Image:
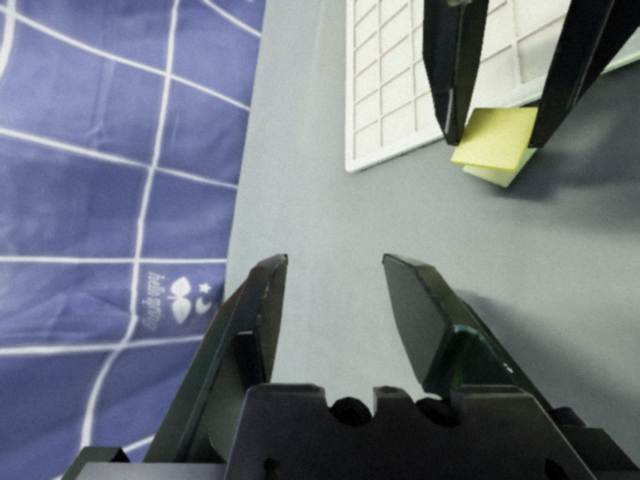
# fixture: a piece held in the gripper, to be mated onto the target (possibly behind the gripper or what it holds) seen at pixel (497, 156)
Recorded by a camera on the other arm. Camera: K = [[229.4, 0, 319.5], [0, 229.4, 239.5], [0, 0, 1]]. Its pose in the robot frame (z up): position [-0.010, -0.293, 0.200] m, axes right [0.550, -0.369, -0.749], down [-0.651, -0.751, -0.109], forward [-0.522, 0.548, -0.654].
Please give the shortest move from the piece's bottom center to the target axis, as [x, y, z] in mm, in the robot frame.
[-0.4, 6.9, 0.0]
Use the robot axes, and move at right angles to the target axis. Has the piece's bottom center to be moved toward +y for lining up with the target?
Yes
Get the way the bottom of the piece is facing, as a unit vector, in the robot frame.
[-0.12, 0.09, -0.99]
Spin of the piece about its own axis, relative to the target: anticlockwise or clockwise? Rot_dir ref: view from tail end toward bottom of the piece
Anticlockwise
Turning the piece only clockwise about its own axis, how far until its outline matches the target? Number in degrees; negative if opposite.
13
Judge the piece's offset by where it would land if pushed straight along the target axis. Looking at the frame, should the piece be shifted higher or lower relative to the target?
Higher
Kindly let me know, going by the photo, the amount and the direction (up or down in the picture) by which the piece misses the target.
Down, 5.5 mm
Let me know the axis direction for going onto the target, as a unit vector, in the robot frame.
[0.00, 0.00, -1.00]
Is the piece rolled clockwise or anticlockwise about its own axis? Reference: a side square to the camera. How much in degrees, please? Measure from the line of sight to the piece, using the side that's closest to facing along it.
28° clockwise
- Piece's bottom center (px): [493, 139]
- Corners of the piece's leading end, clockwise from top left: [474, 110], [544, 111], [514, 172], [451, 163]
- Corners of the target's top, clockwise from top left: [490, 128], [542, 139], [505, 186], [461, 170]
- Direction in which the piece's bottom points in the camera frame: [0.64, 0.12, 0.76]
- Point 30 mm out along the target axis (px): [483, 135]
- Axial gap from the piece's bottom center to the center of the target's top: 32.5 mm
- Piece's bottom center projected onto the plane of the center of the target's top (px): [508, 162]
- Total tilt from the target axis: 9°
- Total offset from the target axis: 6.9 mm
